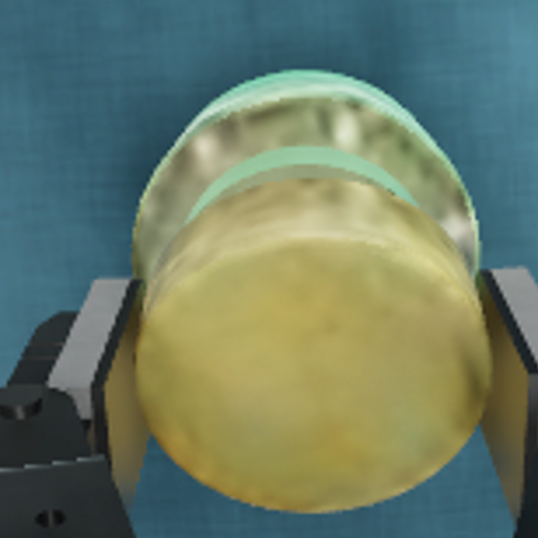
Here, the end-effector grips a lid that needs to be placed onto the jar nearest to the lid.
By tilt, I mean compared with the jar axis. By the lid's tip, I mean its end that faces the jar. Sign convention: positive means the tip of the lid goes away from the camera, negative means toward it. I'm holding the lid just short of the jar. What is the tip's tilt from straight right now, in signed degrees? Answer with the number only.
-15
